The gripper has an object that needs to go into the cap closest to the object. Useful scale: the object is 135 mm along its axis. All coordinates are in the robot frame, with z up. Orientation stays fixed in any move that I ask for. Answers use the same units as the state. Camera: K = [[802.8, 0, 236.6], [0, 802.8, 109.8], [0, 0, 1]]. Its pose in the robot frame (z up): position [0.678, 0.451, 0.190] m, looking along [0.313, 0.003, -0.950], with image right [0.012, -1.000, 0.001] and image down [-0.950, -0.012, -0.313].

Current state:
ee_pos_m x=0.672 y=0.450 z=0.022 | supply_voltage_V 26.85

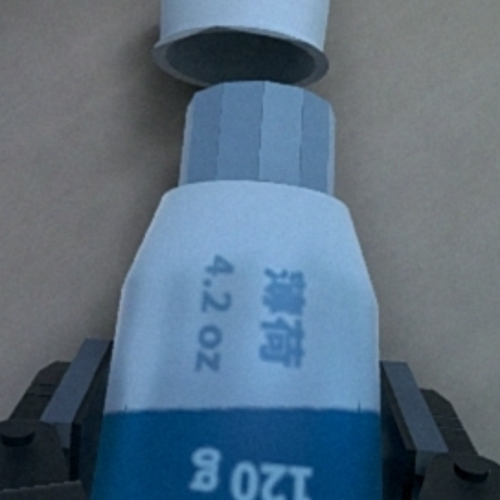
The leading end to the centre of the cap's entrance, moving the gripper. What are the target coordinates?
x=0.684 y=0.455 z=0.022

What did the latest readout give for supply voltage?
26.85 V
